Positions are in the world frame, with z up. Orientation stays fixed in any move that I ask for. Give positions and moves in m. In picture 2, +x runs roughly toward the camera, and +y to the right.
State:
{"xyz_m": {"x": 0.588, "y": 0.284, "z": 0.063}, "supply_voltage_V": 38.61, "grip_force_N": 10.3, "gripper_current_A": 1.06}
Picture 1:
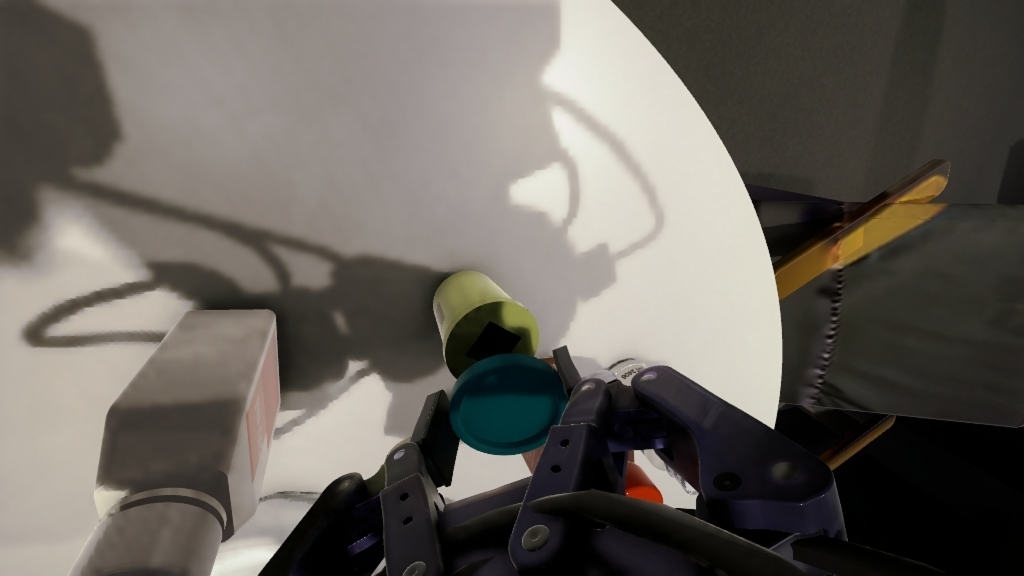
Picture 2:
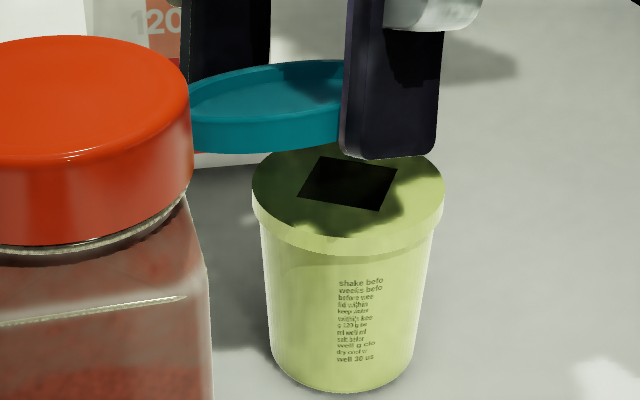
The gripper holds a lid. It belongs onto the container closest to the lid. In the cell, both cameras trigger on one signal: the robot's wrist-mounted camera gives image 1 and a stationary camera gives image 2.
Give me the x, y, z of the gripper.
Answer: {"x": 0.588, "y": 0.284, "z": 0.063}
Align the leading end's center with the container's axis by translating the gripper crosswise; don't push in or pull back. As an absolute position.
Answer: {"x": 0.580, "y": 0.298, "z": 0.063}
